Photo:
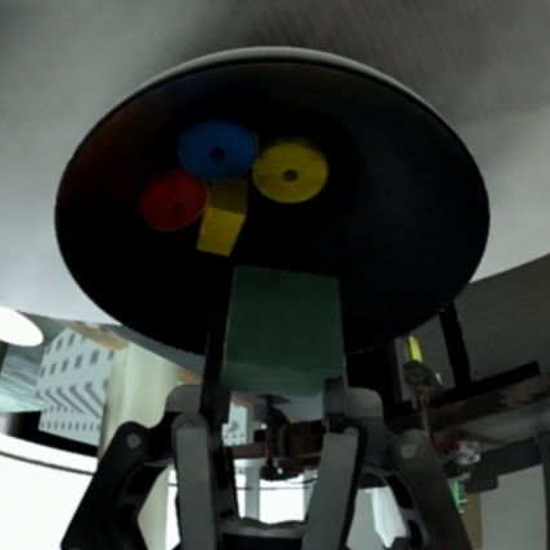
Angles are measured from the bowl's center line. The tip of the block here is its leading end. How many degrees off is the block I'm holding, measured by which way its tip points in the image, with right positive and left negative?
2°

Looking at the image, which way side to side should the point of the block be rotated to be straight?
Left

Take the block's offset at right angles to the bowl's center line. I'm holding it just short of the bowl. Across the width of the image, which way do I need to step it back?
To the left.

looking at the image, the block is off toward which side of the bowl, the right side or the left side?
the right side

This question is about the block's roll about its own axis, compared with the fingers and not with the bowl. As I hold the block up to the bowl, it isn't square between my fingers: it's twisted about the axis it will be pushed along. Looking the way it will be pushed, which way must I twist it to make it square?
Counterclockwise
